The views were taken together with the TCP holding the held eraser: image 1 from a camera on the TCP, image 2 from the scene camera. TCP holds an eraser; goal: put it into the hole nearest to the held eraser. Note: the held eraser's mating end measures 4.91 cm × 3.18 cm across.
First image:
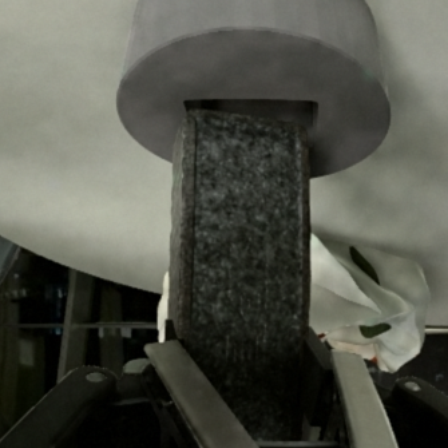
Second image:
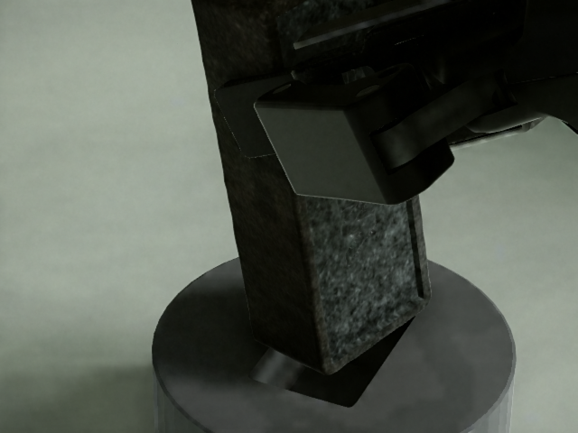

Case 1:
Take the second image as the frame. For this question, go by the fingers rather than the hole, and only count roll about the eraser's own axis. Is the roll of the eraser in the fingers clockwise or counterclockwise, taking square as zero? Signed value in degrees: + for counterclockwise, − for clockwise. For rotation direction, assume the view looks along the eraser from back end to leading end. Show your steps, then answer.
Across its leading end, its midline runs from (292, 361) to (395, 289)
Square in the fingers, that would run from (297, 364) to (389, 287)
So it's rolled about 6° clockwise
=> -6
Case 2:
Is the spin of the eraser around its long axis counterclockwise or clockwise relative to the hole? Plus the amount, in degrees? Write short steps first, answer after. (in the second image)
Across its leading end, its midline runs from (292, 361) to (395, 289)
Matched to the hole, that would run from (314, 368) to (373, 283)
So it's rolled about 21° clockwise
=> 21 degrees clockwise
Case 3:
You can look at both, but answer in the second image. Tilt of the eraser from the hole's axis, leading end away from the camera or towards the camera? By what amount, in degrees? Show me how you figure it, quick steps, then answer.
If it were straight, the eraser would be seen about 53° from end-on
It's seen about 54° from end-on
Its back end leans 54 - 53 = 1° away from the camera, so its leading end points towards the camera
=> 1 degree towards
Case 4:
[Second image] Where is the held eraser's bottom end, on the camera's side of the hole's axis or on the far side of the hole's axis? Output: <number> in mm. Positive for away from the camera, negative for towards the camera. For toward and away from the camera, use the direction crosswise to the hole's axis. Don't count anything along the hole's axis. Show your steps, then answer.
The second image: leading end at (344, 324), hole at (333, 344)
The first image: leading end at (237, 129), hole at (253, 123)
Let g be the gap along the axis, d the offset away from the second image's camera, and s the offset to the right in the second image
s ≈ 3.1 mm
In the second image it looks 6.2 mm out along the axis: 0.79 g + 0.62 d = 6.2
In the first image it looks -6.2 mm across the axis (right is positive): -0.89 d - 0.47 s = -6.2
Solving: g = 3.7 mm, d = 5.3 mm
=> 5.3
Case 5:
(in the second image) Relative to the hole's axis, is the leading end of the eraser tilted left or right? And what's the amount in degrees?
8 degrees right
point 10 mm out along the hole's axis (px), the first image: (252, 143)
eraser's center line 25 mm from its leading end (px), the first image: (237, 187)
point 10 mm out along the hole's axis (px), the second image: (334, 318)
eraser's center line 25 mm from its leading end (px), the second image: (334, 258)
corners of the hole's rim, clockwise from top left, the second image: (317, 285), (417, 313), (351, 409), (246, 377)
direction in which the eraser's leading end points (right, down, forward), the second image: [0.14, 0.83, 0.54]
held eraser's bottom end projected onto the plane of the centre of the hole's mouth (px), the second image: (344, 334)
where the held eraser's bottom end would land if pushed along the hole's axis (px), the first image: (237, 122)
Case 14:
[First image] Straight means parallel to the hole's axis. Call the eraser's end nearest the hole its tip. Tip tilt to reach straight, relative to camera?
8° away from the camera.
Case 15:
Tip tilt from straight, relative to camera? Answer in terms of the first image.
8° toward the camera.
